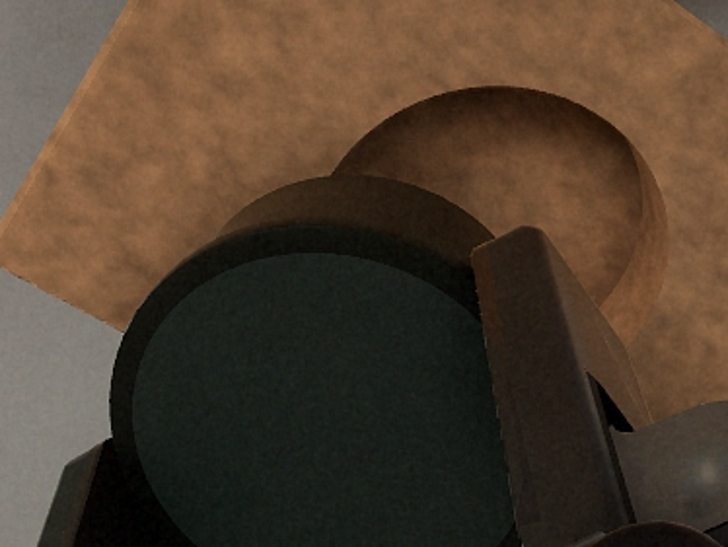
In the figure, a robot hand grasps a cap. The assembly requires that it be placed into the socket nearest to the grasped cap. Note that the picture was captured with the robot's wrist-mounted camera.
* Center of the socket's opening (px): (488, 260)
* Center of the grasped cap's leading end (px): (360, 344)
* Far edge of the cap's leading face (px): (380, 497)
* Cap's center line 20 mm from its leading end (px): (328, 440)
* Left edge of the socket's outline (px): (308, 282)
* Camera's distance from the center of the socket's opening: 11.8 cm
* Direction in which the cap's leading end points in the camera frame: [0.12, -0.32, 0.94]
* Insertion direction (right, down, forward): [-0.03, -0.37, 0.93]
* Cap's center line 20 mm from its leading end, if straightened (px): (359, 450)
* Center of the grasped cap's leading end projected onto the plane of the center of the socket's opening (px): (360, 326)
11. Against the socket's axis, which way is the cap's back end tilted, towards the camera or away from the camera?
Towards
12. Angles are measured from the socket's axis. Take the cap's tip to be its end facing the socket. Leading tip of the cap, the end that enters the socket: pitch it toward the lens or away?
Toward the lens
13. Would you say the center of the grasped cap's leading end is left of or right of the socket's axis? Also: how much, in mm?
Left, 17 mm
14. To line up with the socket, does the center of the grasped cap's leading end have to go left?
No
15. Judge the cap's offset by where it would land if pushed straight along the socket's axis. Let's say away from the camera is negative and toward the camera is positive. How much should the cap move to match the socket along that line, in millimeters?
+7 mm
